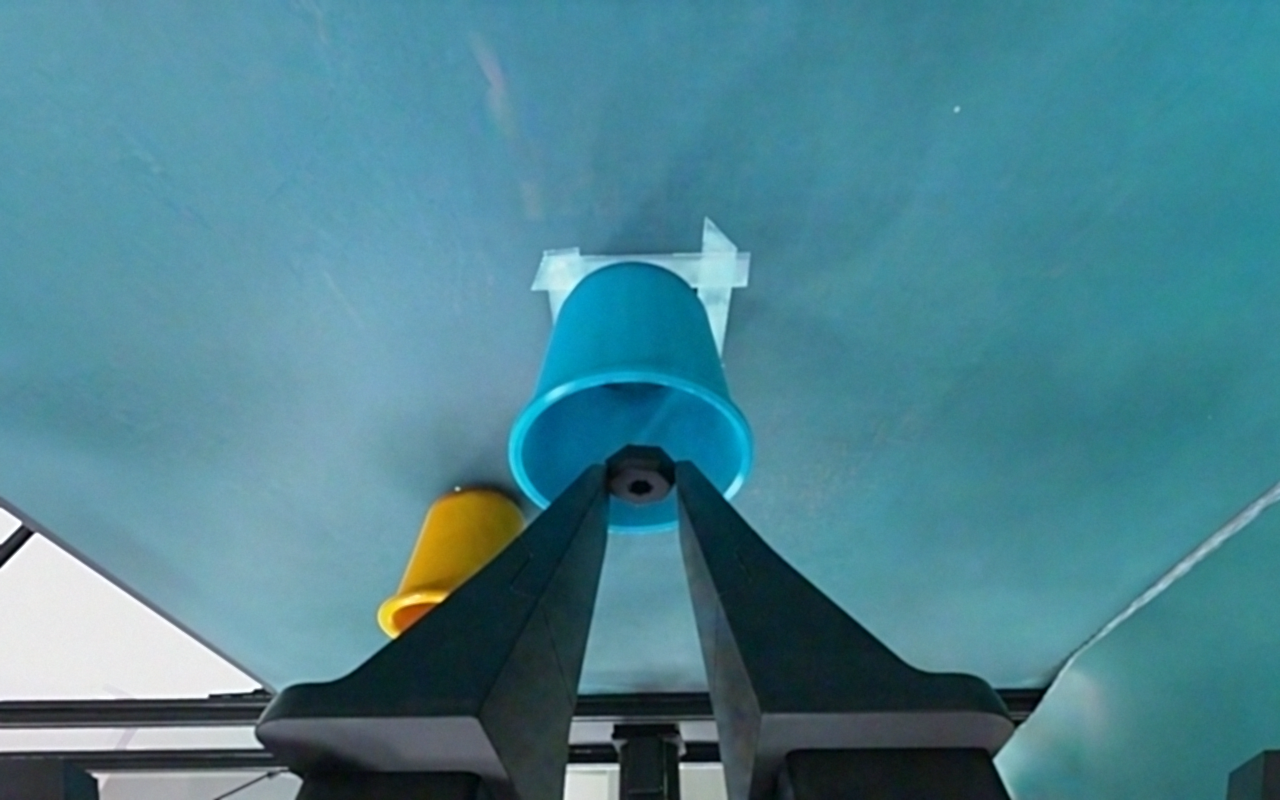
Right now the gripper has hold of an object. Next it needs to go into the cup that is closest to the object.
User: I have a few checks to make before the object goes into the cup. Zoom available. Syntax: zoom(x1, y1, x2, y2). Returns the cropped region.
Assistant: zoom(420, 210, 880, 670)
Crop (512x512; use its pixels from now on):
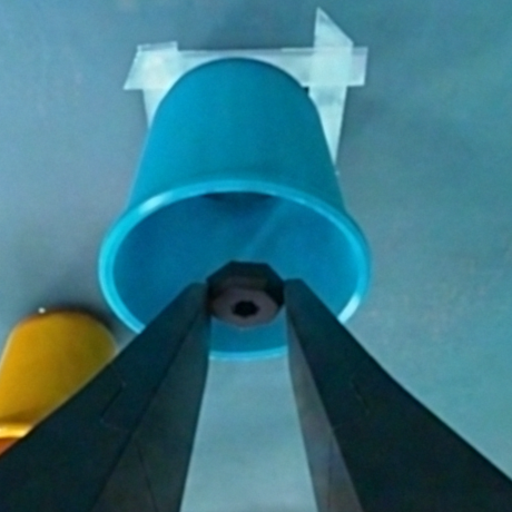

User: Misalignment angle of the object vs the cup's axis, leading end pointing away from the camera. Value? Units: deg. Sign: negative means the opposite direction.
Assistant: -1

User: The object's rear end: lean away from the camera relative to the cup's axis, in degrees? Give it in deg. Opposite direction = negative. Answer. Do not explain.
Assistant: 1

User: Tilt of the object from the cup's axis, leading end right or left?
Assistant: right

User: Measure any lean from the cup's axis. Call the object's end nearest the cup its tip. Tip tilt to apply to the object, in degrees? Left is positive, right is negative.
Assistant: +2°

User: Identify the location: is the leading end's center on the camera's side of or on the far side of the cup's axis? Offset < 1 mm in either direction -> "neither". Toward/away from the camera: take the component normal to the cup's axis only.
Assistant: camera's side

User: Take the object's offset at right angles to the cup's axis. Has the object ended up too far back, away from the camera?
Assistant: No
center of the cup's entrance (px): [236, 286]
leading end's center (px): [246, 285]
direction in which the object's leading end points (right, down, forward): [0.04, -0.68, 0.73]
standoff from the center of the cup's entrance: 8.1 mm
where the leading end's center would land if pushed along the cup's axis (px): [246, 258]
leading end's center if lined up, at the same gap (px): [235, 312]
